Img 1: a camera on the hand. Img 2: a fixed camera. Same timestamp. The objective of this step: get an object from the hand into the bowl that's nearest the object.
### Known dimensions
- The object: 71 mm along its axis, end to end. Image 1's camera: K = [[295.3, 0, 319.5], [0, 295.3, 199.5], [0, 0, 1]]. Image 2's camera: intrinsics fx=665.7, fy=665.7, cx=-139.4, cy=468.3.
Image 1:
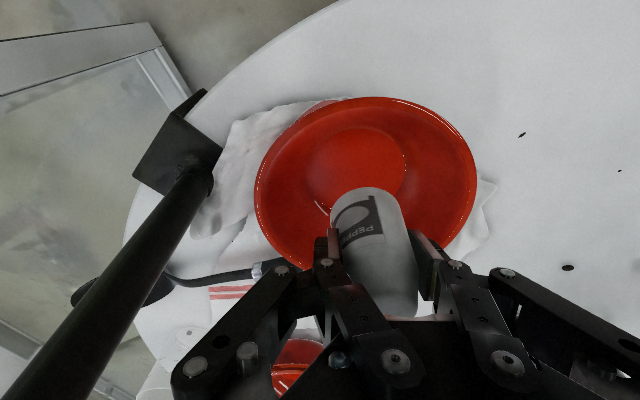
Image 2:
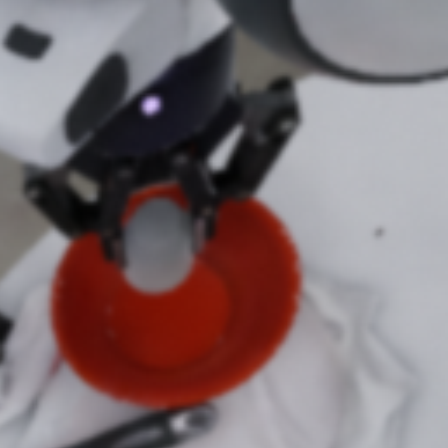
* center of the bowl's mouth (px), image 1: (363, 208)
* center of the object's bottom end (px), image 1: (364, 216)
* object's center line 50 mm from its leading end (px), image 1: (378, 277)
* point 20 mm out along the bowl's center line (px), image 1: (366, 225)
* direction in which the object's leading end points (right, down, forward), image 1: [0.00, -0.55, 0.84]
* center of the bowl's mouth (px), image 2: (166, 294)
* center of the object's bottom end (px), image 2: (157, 261)
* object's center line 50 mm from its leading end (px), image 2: (156, 233)
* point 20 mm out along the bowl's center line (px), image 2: (166, 286)
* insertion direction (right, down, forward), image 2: [0.42, 0.04, 0.91]
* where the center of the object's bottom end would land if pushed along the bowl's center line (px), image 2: (158, 274)
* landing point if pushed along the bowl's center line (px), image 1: (359, 191)
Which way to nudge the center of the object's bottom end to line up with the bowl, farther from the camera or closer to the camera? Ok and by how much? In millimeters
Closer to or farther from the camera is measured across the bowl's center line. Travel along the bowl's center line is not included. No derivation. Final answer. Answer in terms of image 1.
farther, 16.2 mm
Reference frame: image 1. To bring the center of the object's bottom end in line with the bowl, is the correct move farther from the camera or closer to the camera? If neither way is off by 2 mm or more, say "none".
farther
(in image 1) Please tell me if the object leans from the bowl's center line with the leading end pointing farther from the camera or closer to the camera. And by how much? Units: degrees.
farther, 1 deg
